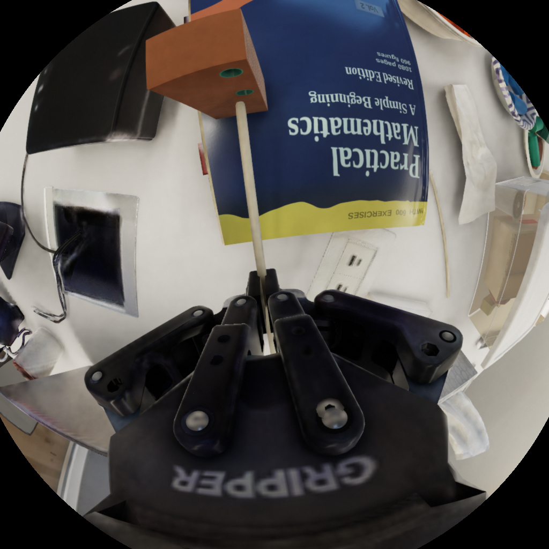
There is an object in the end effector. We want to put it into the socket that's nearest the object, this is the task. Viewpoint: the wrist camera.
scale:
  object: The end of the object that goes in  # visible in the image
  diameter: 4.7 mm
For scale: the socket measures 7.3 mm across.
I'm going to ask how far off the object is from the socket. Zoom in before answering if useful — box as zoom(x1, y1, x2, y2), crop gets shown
zoom(190, 70, 290, 170)
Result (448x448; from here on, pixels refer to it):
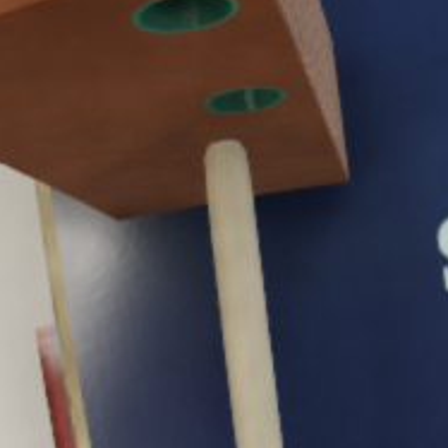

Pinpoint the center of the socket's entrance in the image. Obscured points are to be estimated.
(245, 100)

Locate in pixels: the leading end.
(224, 145)

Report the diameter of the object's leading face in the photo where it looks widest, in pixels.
42 px

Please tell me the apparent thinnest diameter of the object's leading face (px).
12 px

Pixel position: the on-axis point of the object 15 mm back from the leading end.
(238, 272)

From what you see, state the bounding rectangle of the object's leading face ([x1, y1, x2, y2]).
[203, 138, 245, 151]

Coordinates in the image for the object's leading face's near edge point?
(223, 139)

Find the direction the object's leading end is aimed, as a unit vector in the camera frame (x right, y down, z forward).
[-0.10, -0.87, -0.49]

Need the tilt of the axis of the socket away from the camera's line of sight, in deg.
71 degrees

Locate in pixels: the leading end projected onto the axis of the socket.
(249, 135)

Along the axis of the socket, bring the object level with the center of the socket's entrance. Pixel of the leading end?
(220, 110)

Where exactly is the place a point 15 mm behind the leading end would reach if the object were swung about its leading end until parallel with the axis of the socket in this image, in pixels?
(240, 273)

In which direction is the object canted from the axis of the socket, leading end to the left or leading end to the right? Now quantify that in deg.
Right, 1 degree

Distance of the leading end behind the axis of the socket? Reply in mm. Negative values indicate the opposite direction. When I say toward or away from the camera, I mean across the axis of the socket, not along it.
2

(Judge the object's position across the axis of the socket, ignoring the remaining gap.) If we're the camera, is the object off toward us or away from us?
away from us

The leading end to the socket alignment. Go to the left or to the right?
Right
